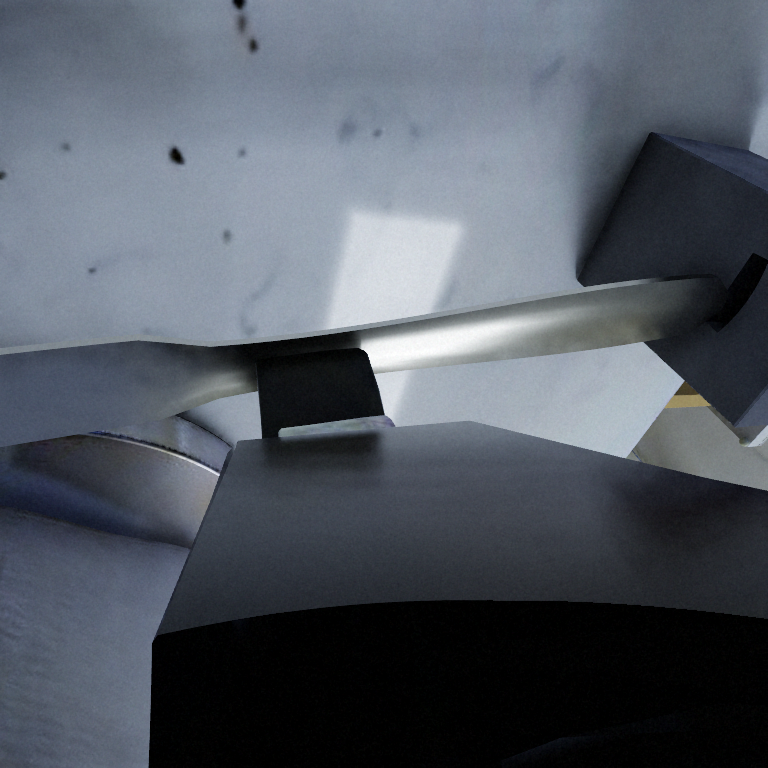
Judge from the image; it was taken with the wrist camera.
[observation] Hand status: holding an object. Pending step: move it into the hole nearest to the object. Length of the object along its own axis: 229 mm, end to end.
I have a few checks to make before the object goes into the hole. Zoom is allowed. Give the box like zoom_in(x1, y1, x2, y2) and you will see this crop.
zoom_in(468, 150, 768, 450)
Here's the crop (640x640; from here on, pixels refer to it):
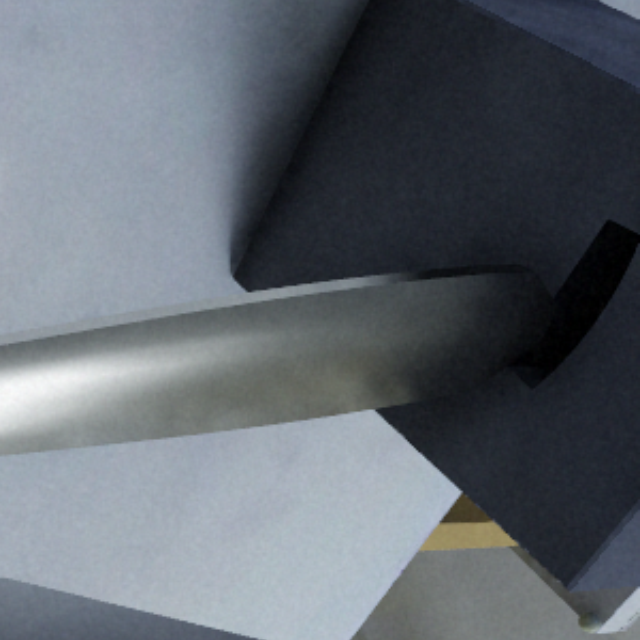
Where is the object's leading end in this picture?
[539, 324]
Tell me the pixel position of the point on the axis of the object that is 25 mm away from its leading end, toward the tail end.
[358, 349]
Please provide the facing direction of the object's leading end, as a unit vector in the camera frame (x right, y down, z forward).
[0.95, -0.15, 0.27]
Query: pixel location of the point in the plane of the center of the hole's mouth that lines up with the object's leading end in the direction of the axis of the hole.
[560, 325]
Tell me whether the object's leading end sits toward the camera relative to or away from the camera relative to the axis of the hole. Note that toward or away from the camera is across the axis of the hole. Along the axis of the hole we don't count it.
away
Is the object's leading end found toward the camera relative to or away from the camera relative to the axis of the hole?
away
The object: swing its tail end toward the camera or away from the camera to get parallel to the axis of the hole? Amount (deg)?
5° toward
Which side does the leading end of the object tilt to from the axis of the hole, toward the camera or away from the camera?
toward
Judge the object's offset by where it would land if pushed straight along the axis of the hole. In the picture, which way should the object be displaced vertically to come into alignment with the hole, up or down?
Up
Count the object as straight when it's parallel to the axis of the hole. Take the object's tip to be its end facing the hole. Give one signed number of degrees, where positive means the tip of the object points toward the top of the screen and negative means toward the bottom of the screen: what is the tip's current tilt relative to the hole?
8
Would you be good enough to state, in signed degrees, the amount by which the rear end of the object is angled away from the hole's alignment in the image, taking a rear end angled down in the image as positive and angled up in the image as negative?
+8°
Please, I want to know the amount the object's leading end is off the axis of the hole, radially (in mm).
2.4
